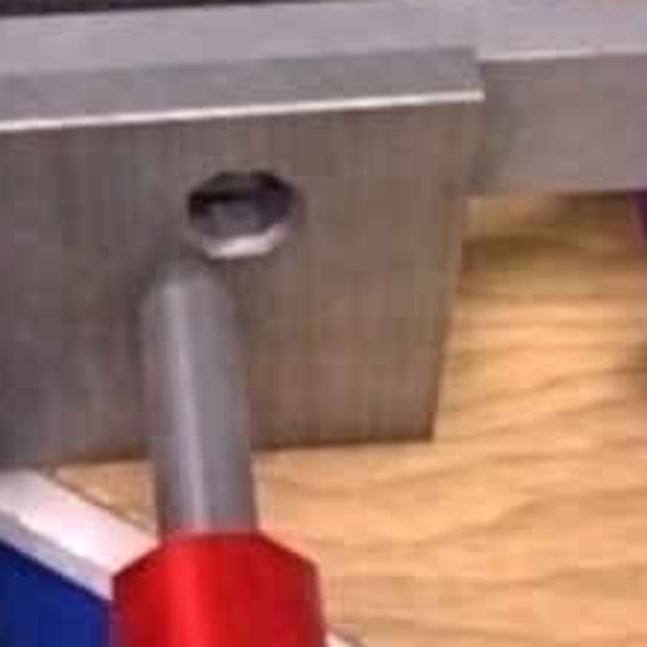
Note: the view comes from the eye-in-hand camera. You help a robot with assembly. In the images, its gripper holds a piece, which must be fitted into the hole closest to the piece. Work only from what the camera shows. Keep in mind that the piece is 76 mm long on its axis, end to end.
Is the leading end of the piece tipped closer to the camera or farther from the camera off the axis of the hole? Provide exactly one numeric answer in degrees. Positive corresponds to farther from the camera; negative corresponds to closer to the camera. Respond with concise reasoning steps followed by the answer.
If it were straight, the piece would be seen about 52° from end-on
It's seen about 48° from end-on
Its tail end leans 52 - 48 = 4° closer to the camera, so its leading end points farther from the camera
Final answer: 4

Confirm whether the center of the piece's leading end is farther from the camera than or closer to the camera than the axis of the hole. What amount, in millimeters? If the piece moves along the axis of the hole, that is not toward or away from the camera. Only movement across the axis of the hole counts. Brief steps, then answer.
Leading end at (183, 272), hole at (241, 212)
Gap along the axis ≈ 2.3 mm
Pushed straight in, it lands at (181, 251)
Its miss has a component of 31.5 px farther from the camera
Scale that way ≈ 7.12 px/mm
Offset = 31.5 / 7.12 = 4.4 mm
Final answer: 4.4 mm farther

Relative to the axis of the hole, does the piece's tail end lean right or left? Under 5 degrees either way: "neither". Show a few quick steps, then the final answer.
Leading end at (183, 272)
30 mm back along its center line: (210, 555)
If it were straight, that would be at (215, 571)
The difference has a component of 3.6 px left
At about 12.67 px/mm, that's 3.6 / 12.67 = 0.3 mm
Its tail end leans asin(0.3 / 30) = 1° that way, so its leading end points right
Final answer: neither

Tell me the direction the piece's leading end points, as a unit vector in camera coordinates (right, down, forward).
[-0.04, -0.70, 0.71]

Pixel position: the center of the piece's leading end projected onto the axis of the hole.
(244, 233)
